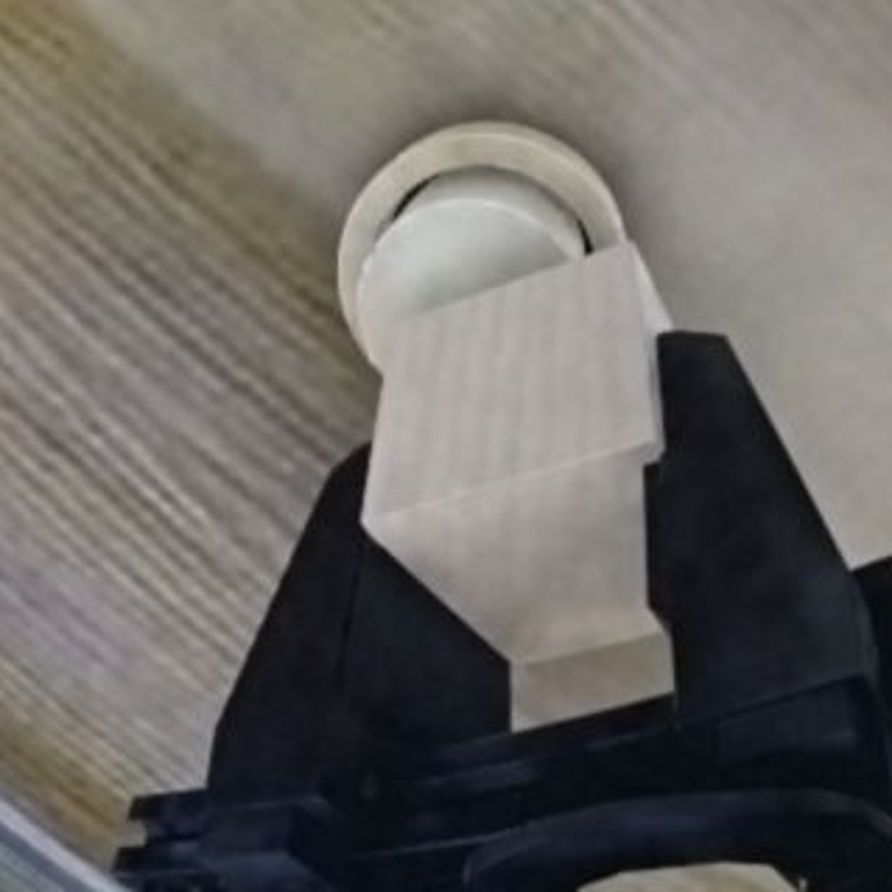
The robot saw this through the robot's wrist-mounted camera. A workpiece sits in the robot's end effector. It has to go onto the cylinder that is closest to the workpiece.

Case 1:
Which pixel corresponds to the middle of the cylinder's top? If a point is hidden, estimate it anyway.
(469, 313)

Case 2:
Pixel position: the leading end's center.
(559, 371)

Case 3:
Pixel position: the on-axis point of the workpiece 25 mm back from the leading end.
(563, 538)

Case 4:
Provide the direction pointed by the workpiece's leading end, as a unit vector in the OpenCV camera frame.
[0.01, -0.58, 0.81]

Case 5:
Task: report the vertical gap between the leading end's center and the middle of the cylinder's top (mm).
8.5 mm

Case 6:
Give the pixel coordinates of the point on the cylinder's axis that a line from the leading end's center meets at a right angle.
(462, 334)

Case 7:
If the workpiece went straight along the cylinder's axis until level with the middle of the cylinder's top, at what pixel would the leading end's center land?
(560, 348)

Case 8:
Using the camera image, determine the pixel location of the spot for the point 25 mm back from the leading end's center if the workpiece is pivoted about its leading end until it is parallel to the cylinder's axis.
(555, 461)

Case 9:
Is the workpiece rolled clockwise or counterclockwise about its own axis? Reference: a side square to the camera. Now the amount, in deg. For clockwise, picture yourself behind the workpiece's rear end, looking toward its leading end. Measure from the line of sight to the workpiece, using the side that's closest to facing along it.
counterclockwise, 22°

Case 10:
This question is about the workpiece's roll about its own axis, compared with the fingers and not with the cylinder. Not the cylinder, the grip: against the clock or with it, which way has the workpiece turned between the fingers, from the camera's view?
with

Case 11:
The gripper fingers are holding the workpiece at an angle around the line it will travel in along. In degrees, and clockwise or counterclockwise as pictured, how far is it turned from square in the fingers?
5 degrees, clockwise

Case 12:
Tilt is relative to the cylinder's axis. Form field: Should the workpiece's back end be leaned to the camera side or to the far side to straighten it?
The back end should be leaned 22° to the camera side.

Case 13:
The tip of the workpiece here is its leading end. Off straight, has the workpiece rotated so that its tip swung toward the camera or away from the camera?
Toward the camera

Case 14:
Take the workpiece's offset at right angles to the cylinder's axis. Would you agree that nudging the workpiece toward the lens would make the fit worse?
No

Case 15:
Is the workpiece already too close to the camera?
No

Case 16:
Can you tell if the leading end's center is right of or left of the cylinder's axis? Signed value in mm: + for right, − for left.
+12.1

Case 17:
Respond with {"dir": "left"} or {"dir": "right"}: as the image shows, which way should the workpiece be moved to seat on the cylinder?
{"dir": "left"}

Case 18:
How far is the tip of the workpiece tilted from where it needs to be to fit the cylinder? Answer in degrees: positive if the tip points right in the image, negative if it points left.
-6°

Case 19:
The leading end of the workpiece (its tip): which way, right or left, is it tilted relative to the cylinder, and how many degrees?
Left, 6°
